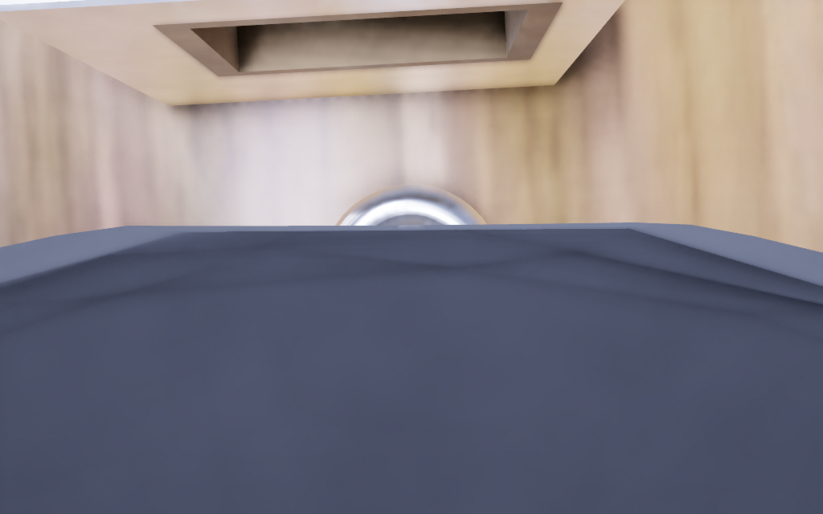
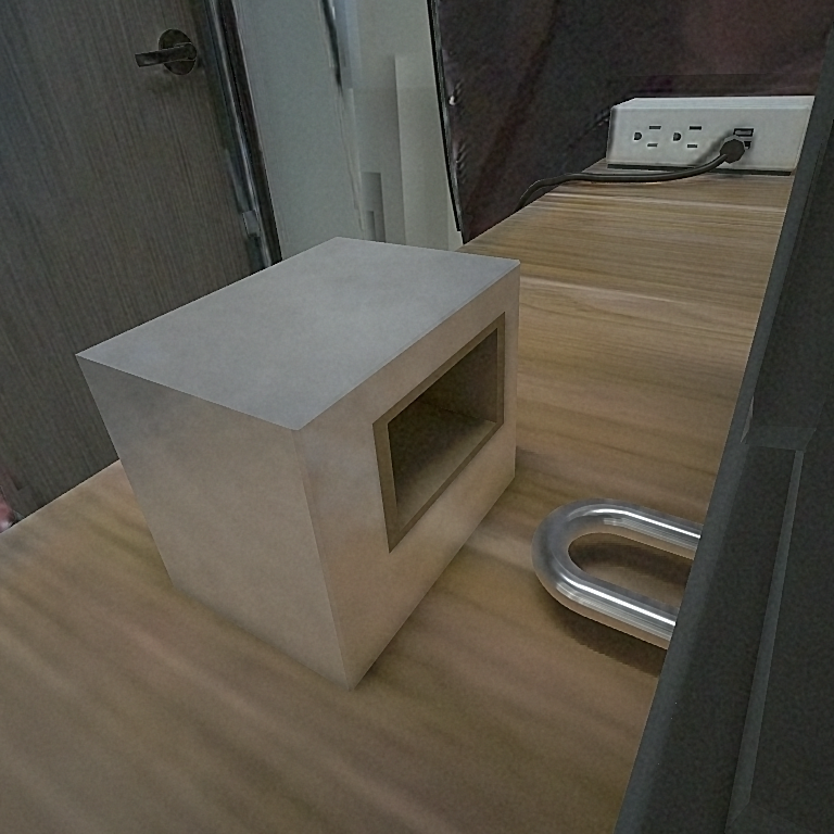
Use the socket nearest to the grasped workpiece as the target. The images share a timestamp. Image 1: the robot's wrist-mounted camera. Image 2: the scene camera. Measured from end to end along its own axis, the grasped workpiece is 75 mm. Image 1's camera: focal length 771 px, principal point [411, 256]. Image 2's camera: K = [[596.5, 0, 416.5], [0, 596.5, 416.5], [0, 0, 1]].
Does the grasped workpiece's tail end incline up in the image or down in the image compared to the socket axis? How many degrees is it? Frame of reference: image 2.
1 degree up
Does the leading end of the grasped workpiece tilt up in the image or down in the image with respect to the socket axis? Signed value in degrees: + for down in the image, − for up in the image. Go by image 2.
1
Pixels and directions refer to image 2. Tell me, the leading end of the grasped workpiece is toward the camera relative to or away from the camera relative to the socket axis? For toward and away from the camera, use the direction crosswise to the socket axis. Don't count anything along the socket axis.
Away
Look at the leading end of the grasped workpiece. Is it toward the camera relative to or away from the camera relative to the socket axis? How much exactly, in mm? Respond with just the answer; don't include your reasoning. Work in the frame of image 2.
20.8 mm away
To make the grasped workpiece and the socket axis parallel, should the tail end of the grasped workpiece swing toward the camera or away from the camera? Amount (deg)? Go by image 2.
0 degrees
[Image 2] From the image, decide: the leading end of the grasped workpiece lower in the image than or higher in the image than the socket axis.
Lower
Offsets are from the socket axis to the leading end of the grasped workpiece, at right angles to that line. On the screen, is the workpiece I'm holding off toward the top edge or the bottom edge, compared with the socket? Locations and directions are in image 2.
bottom
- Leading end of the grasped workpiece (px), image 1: [406, 184]
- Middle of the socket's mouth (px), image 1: [366, 44]
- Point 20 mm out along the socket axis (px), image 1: [373, 180]
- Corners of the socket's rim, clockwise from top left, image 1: [189, 28], [528, 9], [506, 57], [239, 72]
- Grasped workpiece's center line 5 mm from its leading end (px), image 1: [407, 211]
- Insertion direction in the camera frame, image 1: [-0.05, -1.00, -0.02]
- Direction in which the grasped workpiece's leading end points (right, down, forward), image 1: [-0.05, -1.00, -0.01]
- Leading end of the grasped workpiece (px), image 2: [536, 530]
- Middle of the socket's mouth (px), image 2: [451, 423]
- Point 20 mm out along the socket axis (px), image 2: [538, 448]
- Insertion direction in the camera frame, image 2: [-0.84, -0.25, 0.48]
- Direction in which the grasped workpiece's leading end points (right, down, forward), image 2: [-0.84, -0.24, 0.48]
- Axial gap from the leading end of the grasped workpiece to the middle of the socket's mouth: 18.9 mm
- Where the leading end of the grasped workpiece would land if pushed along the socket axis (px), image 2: [464, 503]
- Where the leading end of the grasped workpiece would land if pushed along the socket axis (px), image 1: [400, 79]
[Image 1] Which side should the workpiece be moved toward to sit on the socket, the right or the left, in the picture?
left
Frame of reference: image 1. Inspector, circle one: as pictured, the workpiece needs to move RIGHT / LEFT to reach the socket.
Left
